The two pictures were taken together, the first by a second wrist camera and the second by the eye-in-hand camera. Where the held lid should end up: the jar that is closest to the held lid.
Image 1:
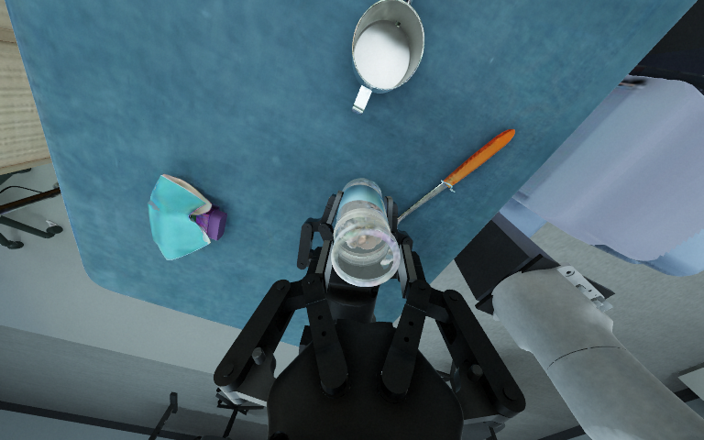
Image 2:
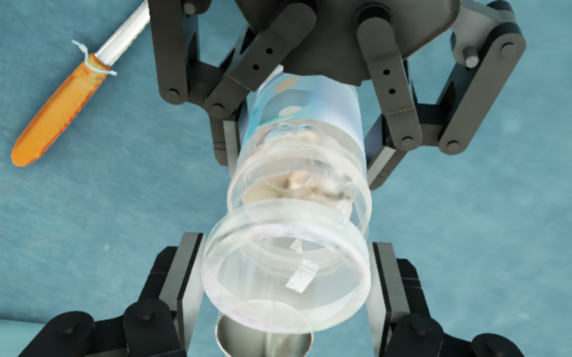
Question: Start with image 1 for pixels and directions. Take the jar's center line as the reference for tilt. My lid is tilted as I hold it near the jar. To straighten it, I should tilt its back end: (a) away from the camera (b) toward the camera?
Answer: a
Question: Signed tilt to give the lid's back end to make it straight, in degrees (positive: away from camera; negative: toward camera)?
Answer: +8°
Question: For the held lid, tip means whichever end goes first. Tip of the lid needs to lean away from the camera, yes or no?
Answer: No
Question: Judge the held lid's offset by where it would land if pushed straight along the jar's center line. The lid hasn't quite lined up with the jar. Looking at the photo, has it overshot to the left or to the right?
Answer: It has overshot to the right.
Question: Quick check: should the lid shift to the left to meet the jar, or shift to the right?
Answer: It should shift to the left.
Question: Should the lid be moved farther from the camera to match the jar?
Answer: Yes
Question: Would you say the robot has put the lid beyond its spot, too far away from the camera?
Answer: No
